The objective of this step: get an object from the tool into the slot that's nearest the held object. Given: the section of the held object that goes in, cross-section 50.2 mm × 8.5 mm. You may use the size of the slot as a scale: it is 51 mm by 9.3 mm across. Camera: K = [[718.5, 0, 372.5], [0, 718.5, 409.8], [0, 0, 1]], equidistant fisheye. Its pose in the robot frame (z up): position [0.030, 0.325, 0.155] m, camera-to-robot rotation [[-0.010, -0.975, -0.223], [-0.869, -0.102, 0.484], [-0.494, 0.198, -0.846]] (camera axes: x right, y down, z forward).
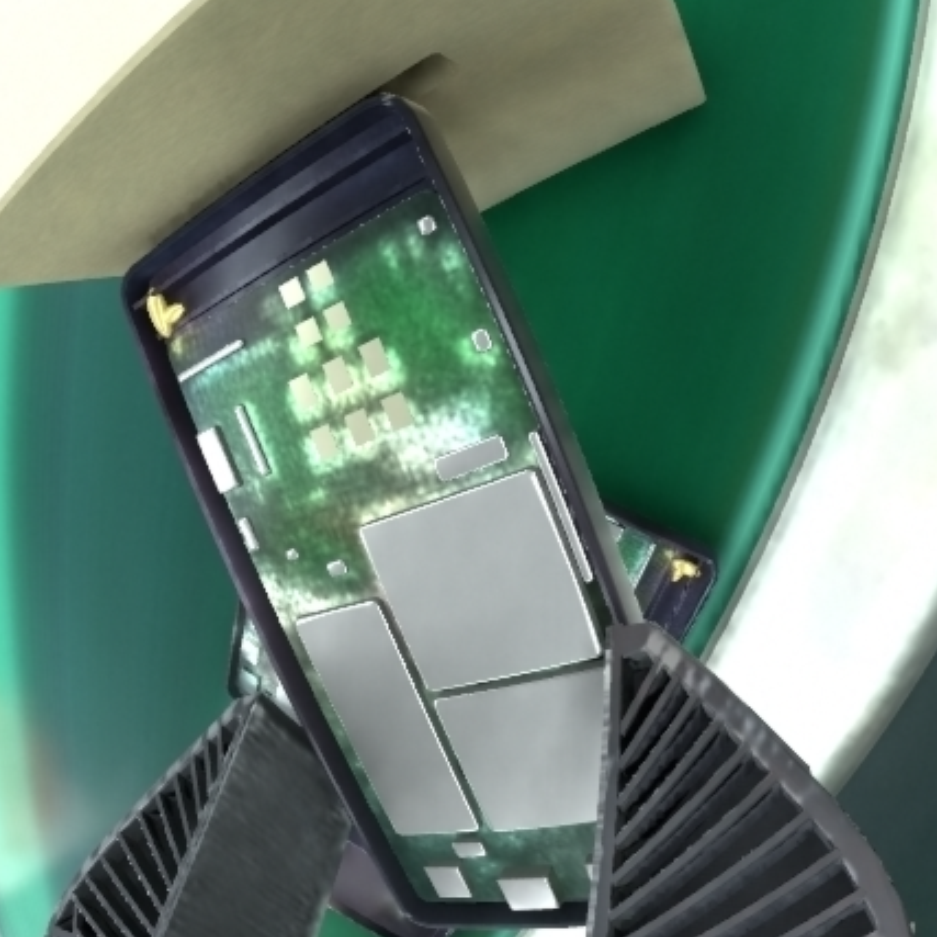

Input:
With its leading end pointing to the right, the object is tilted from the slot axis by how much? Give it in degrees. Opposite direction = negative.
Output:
-1
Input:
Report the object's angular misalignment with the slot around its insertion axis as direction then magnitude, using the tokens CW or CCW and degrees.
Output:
CW 2
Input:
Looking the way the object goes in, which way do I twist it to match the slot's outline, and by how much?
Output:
Counterclockwise, 2°
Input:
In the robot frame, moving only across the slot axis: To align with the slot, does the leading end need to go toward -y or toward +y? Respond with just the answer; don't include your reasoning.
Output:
-y
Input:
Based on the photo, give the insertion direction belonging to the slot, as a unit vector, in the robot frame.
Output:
[0.90, 0.43, 0.00]
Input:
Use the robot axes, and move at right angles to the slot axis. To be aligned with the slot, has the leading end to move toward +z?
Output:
no
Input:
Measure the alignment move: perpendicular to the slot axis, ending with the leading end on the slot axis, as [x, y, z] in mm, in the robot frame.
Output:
[1.5, -3.1, -7.2]
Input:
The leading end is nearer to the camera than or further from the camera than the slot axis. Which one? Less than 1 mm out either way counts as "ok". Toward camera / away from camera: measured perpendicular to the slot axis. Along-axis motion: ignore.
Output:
nearer
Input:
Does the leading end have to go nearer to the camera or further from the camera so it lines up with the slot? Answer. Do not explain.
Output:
further
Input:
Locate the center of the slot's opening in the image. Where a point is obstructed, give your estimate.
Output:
(294, 161)
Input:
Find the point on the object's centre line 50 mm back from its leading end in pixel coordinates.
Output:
(406, 556)
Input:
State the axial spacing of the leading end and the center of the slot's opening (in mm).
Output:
3 mm
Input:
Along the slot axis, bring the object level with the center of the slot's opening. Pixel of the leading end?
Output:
(242, 170)
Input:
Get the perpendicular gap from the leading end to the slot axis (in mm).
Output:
8 mm
